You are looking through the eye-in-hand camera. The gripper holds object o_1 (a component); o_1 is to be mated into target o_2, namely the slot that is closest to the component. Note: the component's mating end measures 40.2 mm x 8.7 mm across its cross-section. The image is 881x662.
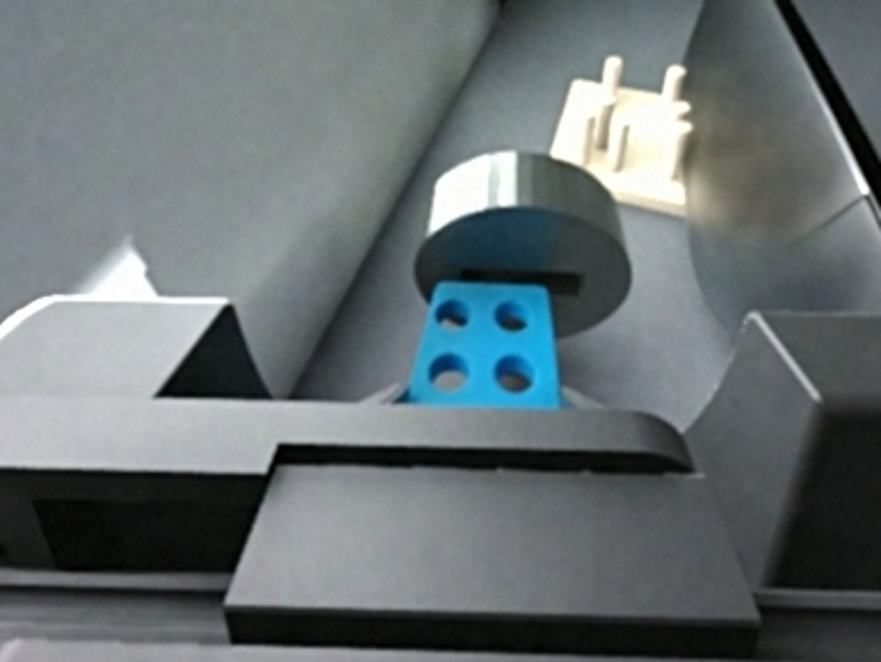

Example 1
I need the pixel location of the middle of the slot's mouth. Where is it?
(521, 282)
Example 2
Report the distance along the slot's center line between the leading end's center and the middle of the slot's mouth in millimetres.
4 mm
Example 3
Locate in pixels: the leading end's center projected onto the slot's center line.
(521, 293)
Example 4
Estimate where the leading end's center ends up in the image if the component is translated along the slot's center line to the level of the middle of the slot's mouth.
(491, 280)
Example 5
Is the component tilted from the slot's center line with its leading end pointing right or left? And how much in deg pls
0 degrees
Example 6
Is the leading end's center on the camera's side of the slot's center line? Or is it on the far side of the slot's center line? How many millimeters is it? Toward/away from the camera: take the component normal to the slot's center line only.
0 mm
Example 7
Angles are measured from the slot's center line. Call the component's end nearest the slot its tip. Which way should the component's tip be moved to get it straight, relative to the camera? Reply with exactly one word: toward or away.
toward
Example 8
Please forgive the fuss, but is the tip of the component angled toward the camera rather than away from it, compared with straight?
No
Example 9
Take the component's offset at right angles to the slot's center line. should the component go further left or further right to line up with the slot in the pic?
further right
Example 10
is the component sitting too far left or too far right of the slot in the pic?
too far left
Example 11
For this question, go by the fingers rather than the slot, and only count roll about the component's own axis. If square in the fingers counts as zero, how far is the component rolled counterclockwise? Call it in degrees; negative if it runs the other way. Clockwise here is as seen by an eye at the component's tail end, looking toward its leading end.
2
